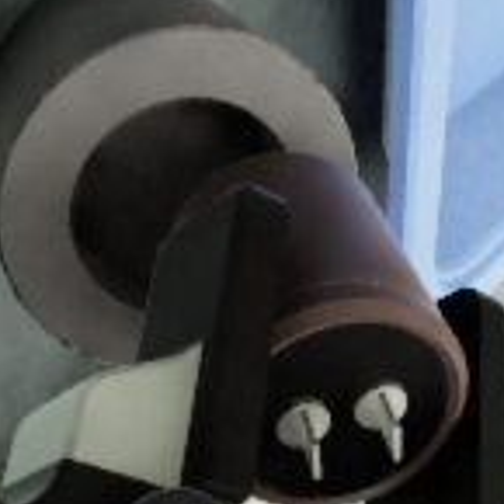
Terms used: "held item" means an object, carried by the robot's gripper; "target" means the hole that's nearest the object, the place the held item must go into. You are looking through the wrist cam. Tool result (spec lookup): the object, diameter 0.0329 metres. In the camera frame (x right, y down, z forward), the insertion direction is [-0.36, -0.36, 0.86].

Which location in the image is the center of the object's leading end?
[274, 244]
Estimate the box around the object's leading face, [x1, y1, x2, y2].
[165, 148, 377, 332]
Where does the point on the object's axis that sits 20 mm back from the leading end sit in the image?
[305, 323]
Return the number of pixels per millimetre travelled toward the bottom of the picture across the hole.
6.2
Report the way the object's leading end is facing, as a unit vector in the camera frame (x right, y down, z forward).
[-0.25, -0.49, 0.83]
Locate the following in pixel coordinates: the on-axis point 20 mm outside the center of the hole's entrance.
[226, 266]
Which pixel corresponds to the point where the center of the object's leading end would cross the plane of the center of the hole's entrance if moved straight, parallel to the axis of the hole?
[266, 235]
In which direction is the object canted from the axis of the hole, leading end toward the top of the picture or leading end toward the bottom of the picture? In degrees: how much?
up, 8°
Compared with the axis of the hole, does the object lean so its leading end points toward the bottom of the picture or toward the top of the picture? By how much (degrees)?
up, 8°
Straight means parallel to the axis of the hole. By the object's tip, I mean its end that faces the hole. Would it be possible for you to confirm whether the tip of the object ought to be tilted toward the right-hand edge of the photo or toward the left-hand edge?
It ought to be tilted toward the left-hand edge.
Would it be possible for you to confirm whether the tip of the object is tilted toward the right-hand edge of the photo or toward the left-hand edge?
It is tilted toward the right-hand edge.
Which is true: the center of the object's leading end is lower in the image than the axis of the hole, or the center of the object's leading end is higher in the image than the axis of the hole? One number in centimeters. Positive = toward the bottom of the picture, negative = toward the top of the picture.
+0.6
